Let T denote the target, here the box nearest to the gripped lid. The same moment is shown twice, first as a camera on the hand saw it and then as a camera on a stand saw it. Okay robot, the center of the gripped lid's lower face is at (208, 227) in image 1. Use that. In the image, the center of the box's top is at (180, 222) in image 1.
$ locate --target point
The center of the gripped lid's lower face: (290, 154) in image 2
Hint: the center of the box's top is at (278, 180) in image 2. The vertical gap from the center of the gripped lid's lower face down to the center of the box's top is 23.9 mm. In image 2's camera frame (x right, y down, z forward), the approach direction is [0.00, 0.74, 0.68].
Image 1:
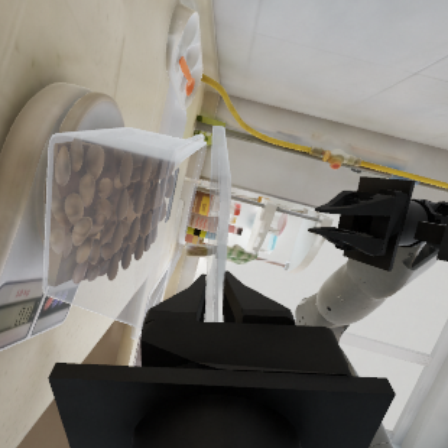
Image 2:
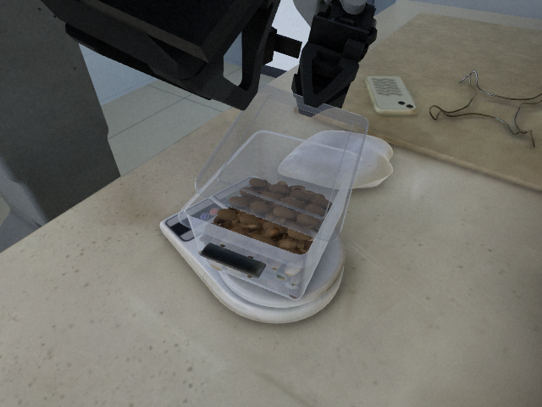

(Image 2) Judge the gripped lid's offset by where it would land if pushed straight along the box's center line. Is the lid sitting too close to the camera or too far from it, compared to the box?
Too far
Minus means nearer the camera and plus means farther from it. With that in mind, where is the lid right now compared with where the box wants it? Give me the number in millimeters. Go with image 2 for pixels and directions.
+10.2 mm
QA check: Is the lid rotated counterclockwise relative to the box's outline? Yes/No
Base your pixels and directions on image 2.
Yes
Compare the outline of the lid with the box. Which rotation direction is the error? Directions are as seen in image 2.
Counterclockwise
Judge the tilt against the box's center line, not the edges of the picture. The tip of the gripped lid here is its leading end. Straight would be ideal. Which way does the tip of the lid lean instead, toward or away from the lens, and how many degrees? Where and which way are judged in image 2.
Away from the lens, 9°
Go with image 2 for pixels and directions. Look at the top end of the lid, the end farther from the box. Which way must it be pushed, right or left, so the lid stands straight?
Left
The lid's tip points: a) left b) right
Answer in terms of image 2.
a
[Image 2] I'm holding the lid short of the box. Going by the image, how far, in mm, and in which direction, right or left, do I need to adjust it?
11.5 mm, left
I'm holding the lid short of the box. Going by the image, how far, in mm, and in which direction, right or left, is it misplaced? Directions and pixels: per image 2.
11.5 mm, right
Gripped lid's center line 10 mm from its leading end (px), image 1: (221, 228)
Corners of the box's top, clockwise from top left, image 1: (177, 160), (207, 140), (181, 251), (142, 338)
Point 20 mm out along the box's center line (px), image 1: (203, 228)
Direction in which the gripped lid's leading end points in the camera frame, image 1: [-1.00, -0.04, 0.02]
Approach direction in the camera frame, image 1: [-0.97, -0.26, 0.01]
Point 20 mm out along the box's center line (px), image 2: (278, 164)
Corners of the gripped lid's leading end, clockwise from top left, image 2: (258, 89), (367, 125), (336, 246), (190, 192)
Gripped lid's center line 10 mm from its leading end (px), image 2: (292, 147)
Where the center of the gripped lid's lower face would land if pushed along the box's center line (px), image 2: (290, 174)
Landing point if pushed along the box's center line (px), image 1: (179, 219)
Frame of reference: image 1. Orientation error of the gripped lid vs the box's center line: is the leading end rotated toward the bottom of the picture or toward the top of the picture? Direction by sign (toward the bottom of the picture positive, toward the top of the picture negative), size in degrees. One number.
13
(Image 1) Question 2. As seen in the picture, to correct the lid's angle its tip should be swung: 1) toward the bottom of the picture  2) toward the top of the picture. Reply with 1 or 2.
2
